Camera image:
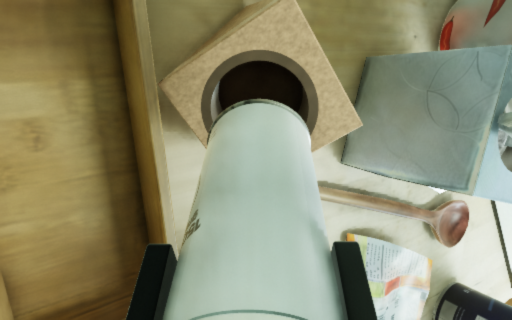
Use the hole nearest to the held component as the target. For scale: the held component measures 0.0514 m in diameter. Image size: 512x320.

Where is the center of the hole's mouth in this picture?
(259, 110)
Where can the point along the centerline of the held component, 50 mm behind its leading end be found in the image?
(256, 215)
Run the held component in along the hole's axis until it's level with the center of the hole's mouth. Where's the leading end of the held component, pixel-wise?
(260, 122)
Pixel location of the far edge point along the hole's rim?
(257, 155)
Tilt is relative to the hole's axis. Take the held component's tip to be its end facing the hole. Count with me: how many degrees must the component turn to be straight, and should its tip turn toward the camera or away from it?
9 degrees, away from the camera.
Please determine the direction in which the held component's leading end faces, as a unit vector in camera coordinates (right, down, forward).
[0.02, -0.56, 0.83]
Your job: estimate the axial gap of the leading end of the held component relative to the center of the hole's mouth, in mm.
36 mm
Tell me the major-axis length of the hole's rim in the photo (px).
98 px
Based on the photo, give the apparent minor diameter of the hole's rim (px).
94 px
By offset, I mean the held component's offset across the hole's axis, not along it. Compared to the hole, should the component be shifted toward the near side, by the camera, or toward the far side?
Toward the near side, 7 mm.
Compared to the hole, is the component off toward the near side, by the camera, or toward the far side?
Toward the far side, 7 mm.
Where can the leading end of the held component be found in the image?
(259, 146)
